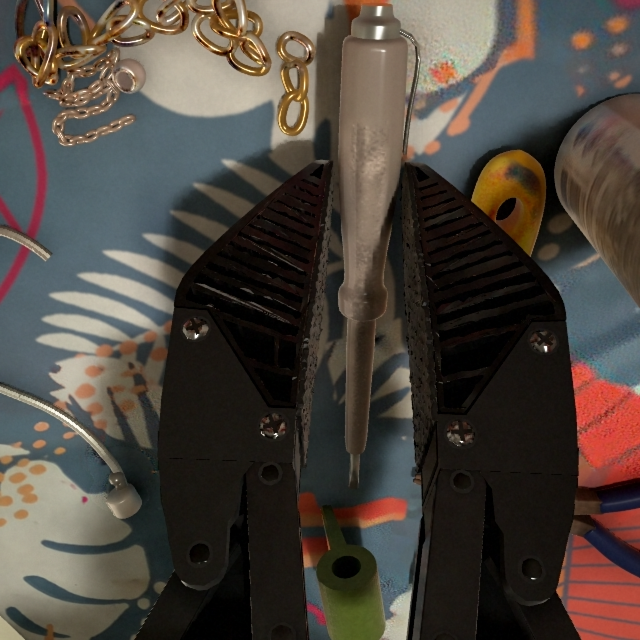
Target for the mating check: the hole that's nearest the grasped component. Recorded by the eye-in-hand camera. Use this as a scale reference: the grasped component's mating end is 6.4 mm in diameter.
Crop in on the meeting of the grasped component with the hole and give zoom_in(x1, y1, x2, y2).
zoom_in(200, 340, 470, 610)
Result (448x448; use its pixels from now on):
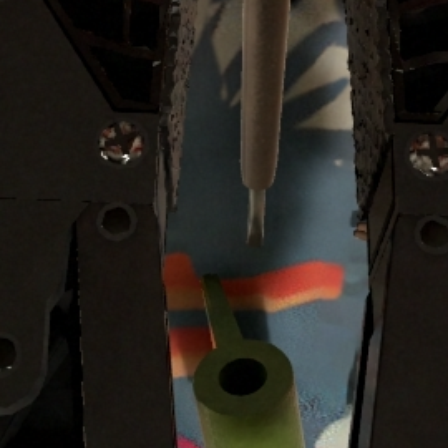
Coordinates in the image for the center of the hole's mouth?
(242, 376)
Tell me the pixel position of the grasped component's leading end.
(254, 245)
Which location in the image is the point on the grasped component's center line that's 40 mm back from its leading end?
(263, 60)
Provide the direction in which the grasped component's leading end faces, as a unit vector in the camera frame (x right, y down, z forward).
[-0.01, 0.87, 0.49]
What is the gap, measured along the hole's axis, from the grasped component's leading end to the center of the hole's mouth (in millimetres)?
30.1 mm
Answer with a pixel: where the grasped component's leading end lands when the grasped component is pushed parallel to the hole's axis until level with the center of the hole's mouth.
(274, 367)
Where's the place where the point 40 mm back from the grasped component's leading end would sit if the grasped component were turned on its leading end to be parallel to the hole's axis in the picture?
(224, 57)
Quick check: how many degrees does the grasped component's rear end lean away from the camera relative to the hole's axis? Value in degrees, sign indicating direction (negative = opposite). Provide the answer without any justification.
-3.1
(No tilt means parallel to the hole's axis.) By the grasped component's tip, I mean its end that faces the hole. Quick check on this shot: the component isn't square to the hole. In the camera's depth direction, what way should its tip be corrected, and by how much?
Toward the camera, 3.1°
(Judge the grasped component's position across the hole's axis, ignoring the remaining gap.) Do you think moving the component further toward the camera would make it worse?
No
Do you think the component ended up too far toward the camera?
No
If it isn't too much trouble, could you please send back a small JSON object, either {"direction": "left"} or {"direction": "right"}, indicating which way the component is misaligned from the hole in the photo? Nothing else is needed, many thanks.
{"direction": "right"}
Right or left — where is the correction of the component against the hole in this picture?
Left
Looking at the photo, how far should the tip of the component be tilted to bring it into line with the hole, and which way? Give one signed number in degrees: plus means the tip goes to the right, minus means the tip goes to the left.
9.0°
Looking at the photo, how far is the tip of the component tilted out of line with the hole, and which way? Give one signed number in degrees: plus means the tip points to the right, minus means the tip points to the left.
-9.0°
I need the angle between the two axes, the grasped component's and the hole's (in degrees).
9.5°
